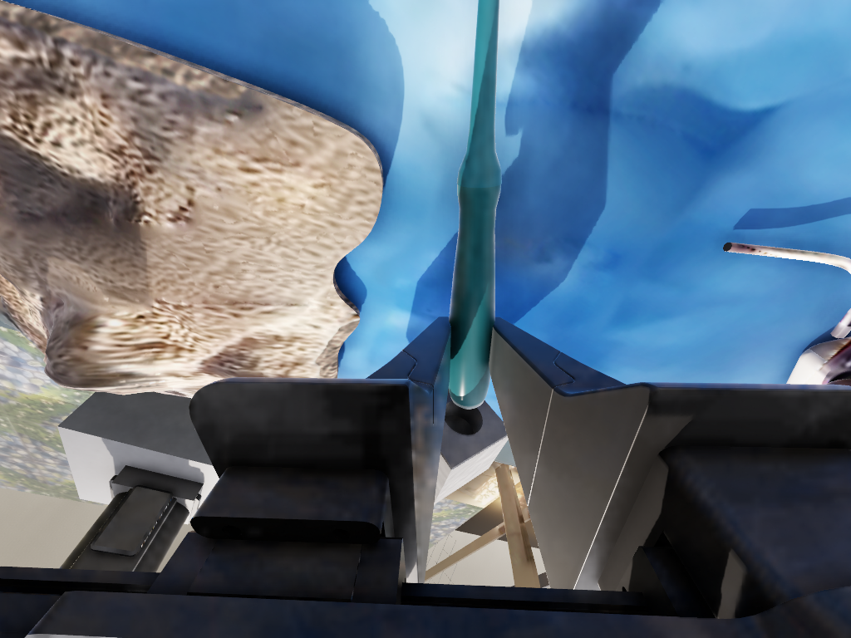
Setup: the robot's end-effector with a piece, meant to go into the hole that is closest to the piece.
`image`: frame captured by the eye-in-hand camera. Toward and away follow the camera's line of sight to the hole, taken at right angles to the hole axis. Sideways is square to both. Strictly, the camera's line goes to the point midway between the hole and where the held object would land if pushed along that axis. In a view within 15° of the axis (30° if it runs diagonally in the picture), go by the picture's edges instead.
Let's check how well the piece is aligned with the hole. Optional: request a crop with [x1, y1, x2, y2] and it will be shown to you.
[400, 260, 620, 480]
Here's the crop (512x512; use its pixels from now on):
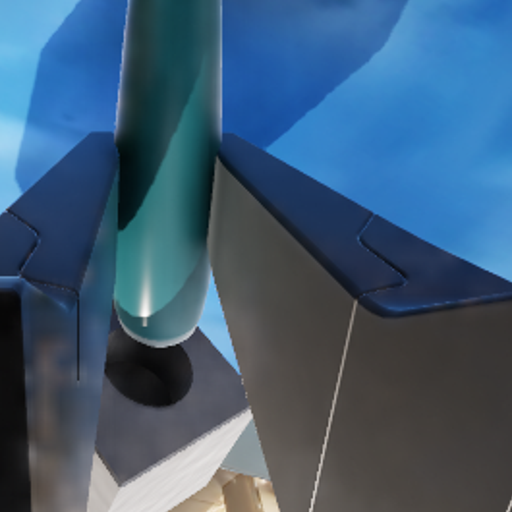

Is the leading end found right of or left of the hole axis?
left

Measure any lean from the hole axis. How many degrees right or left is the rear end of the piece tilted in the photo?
14° left.

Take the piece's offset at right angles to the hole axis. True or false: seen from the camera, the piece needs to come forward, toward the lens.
False

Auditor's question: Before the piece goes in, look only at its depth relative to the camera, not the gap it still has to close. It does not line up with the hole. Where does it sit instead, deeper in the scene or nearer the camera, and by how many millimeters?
Nearer the camera, 1.0 mm
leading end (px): [157, 322]
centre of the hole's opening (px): [147, 363]
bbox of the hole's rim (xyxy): [101, 324, 192, 406]
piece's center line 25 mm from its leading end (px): [163, 212]
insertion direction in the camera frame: [-0.20, 0.77, 0.60]
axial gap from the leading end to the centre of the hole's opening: 12.5 mm
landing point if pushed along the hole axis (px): [138, 363]
